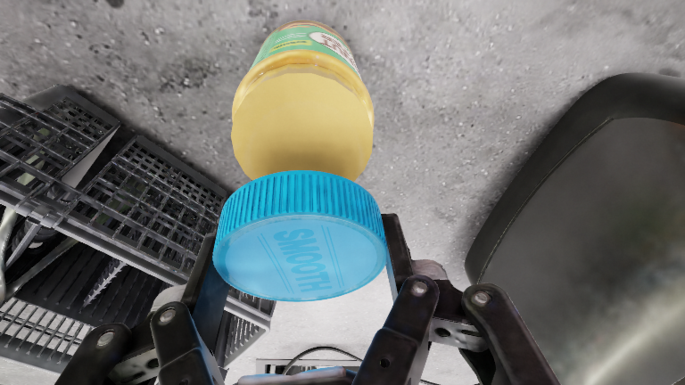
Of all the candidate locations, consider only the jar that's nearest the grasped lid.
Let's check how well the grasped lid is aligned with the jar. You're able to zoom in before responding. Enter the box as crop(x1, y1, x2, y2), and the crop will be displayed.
crop(140, 5, 520, 385)
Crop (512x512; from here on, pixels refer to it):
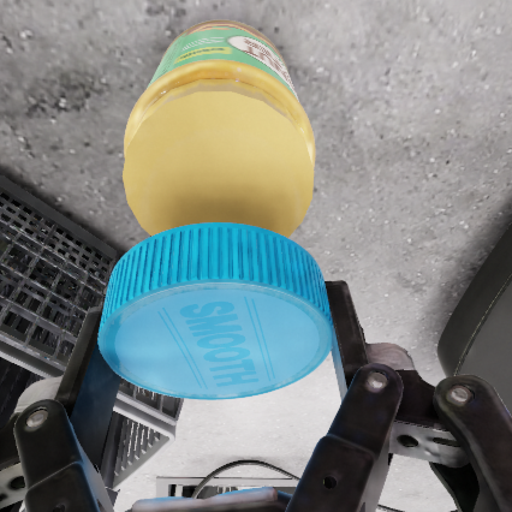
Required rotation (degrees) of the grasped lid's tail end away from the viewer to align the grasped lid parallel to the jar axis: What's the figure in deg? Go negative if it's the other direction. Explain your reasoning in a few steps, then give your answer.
Leading end at (219, 297)
20 mm back along its center line: (219, 349)
If it were straight, that would be at (218, 340)
The difference has a component of 10.7 px away from the viewer
At about 2.31 px/mm, that's 10.7 / 2.31 = 4.6 mm
Its tail end leans asin(4.6 / 20) = 13° that way, so its leading end points toward the viewer
Answer: -13
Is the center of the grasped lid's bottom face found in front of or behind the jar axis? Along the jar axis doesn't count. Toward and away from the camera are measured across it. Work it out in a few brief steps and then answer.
Leading end at (219, 297), jar at (220, 187)
Gap along the axis ≈ 26.2 mm
Pushed straight on, it lands at (221, 253)
Its miss has a component of 65.4 px away from the viewer
Scale that way ≈ 2.34 px/mm
Offset = 65.4 / 2.34 = 27.9 mm
Answer: Behind
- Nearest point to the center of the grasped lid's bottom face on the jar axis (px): (218, 226)
